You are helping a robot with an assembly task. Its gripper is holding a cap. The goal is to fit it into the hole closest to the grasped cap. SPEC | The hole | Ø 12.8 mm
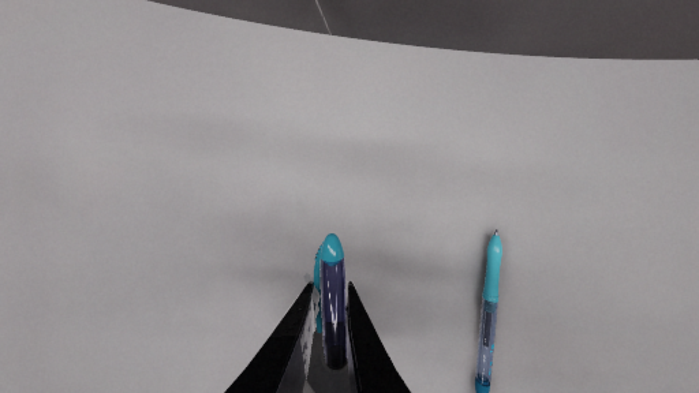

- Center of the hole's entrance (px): [336, 356]
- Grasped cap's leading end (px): [335, 356]
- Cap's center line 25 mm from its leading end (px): [334, 314]
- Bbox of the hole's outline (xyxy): [324, 344, 348, 369]
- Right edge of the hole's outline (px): [348, 355]
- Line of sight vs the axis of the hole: 35 degrees
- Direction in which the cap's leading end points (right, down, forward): [0.01, 0.97, 0.23]
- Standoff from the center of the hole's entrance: 4.1 mm
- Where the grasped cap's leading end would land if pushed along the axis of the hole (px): [335, 361]
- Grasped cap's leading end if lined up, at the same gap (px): [336, 350]
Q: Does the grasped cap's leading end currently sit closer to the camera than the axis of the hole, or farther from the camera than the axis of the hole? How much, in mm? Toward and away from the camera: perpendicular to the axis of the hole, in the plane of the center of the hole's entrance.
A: 2.5 mm closer
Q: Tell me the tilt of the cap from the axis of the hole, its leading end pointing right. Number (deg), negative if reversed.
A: 1
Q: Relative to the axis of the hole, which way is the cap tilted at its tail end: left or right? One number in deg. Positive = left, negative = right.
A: 1
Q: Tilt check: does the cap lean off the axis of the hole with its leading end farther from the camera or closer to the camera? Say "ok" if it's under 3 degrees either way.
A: Closer
